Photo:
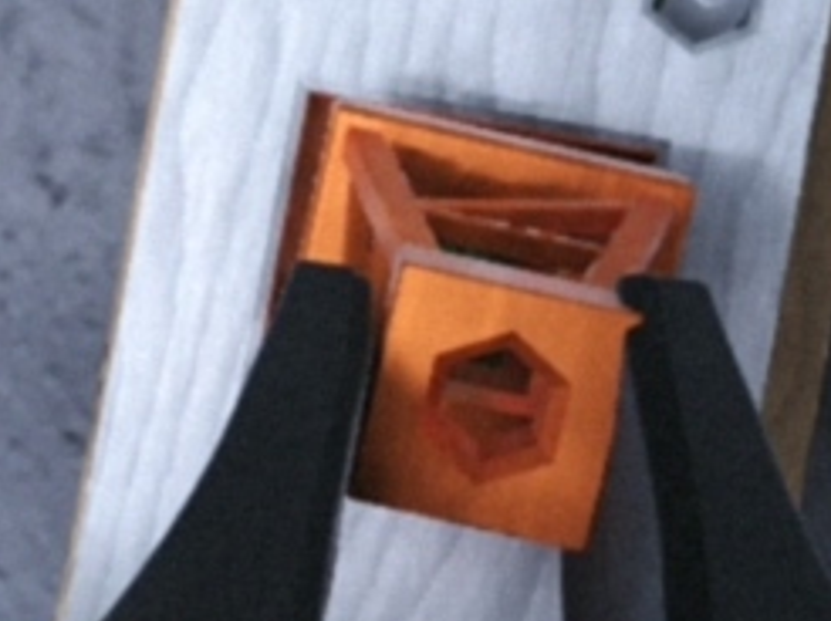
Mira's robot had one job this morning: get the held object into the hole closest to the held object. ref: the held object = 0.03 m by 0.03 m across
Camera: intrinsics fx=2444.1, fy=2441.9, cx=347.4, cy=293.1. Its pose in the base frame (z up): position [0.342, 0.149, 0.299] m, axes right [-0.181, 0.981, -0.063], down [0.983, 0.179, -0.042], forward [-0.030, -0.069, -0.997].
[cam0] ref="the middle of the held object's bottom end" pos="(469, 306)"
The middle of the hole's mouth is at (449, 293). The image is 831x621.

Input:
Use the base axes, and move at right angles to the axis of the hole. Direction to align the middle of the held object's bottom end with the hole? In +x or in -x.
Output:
-x
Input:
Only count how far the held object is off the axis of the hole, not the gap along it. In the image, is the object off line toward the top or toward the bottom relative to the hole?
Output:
Toward the bottom
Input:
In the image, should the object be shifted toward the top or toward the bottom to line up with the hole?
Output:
Toward the top
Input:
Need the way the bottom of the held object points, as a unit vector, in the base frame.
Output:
[-0.19, -0.09, -0.98]
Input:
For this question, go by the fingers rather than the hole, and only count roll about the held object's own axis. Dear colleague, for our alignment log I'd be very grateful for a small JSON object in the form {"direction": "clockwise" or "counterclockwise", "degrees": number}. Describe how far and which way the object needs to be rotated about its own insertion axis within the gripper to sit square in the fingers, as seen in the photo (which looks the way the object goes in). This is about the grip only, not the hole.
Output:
{"direction": "counterclockwise", "degrees": 6}
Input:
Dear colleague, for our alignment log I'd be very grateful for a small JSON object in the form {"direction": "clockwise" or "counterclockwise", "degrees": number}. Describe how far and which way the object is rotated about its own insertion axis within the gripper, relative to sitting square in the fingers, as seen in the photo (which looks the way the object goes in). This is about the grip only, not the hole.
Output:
{"direction": "clockwise", "degrees": 6}
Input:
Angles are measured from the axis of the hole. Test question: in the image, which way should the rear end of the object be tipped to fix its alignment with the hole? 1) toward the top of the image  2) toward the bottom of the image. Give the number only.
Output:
1
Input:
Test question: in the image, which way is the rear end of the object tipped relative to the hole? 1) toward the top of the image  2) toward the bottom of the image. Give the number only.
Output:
2
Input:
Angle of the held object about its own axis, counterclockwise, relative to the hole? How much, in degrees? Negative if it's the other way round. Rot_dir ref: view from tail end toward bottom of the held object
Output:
-3
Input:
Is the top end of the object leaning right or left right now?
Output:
Right
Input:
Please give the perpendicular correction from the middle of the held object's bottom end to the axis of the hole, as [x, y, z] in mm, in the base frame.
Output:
[-1.0, -1.9, 0.0]
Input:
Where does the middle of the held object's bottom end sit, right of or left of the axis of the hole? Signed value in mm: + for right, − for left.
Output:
2
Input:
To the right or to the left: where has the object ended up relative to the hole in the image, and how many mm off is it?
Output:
To the right, 2 mm
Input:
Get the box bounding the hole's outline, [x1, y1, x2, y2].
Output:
[235, 81, 665, 509]
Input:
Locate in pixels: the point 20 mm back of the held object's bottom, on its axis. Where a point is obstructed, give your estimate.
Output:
(480, 350)
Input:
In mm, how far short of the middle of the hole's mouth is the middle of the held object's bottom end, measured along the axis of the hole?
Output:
Unclear from nearly end-on: roughly 0 to 17 mm. A look from the side would settle it.
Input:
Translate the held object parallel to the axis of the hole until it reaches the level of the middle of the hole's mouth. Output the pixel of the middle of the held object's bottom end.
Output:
(470, 308)
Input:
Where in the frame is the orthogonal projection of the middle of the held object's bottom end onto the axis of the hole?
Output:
(448, 291)
